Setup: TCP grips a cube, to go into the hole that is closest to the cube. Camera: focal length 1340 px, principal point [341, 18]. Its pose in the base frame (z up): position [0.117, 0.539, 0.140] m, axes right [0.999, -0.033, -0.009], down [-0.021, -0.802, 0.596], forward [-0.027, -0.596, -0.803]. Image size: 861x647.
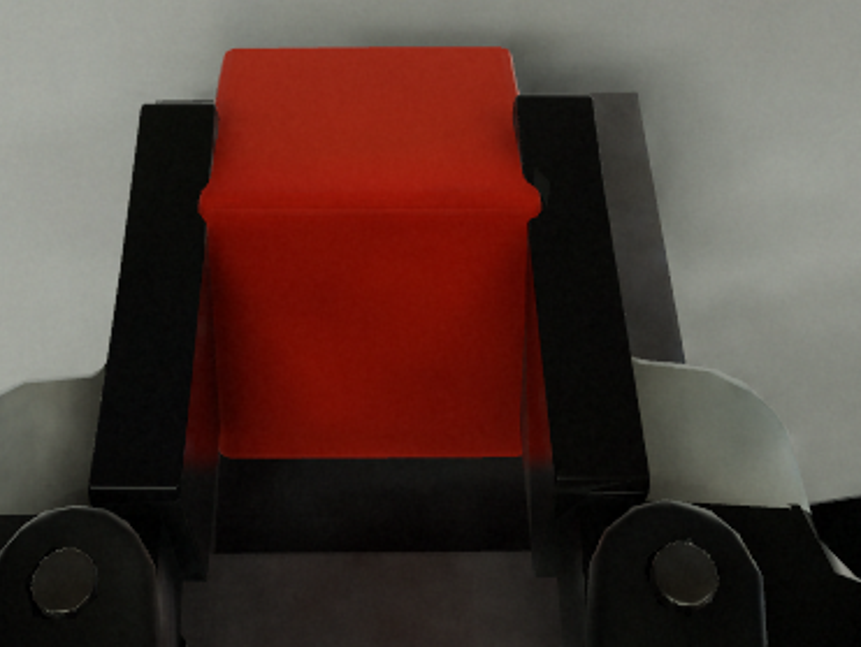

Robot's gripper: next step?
Tilt the cube's tail end 23° closer to the camera, pivoting on its leading end. Then slide it straight in.
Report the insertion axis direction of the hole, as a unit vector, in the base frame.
[0.00, -0.98, -0.22]
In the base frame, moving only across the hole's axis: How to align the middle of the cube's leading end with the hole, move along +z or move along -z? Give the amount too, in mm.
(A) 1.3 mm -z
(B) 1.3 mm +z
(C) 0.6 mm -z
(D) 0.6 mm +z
C
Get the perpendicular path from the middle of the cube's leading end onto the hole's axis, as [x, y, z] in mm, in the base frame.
[-0.3, 0.1, -0.6]
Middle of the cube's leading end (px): [371, 361]
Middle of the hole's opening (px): [369, 386]
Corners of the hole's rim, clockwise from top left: [213, 247], [523, 242], [554, 551], [190, 554]
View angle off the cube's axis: 50°
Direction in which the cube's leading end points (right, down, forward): [0.02, 0.90, 0.43]
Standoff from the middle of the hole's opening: 7.2 mm
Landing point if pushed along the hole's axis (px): [372, 392]
